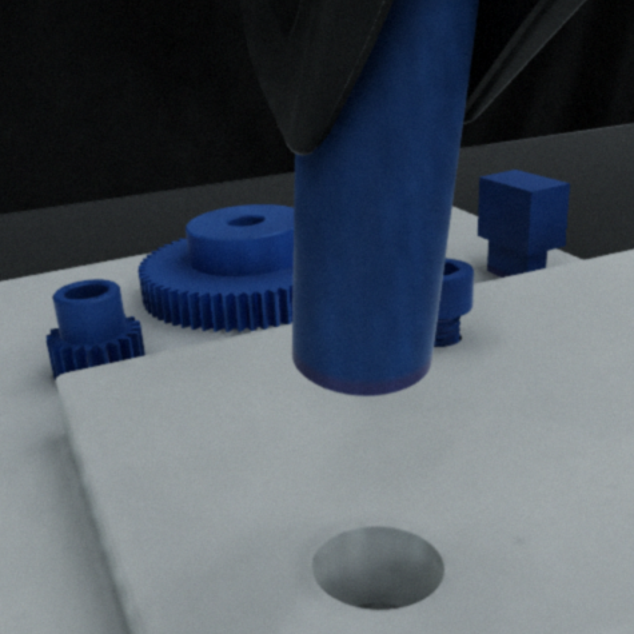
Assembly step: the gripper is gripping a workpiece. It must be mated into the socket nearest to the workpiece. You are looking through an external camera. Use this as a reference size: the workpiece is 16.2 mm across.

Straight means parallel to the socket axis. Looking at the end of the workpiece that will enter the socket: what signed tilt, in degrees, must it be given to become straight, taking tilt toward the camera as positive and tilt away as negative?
9.1°
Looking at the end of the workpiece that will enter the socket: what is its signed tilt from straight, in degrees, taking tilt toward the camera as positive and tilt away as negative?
-9.1°
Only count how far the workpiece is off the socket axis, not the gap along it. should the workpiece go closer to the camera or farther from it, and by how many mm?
closer to the camera, 1.7 mm
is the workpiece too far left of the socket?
yes
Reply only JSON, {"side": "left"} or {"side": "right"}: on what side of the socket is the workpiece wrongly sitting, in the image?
{"side": "left"}
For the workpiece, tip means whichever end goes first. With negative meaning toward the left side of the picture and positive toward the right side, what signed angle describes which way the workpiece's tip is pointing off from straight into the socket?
-4.8°
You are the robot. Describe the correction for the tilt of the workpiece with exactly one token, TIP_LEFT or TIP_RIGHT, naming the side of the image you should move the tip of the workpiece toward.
TIP_RIGHT
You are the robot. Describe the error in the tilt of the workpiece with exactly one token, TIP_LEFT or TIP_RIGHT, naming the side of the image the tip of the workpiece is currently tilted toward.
TIP_LEFT
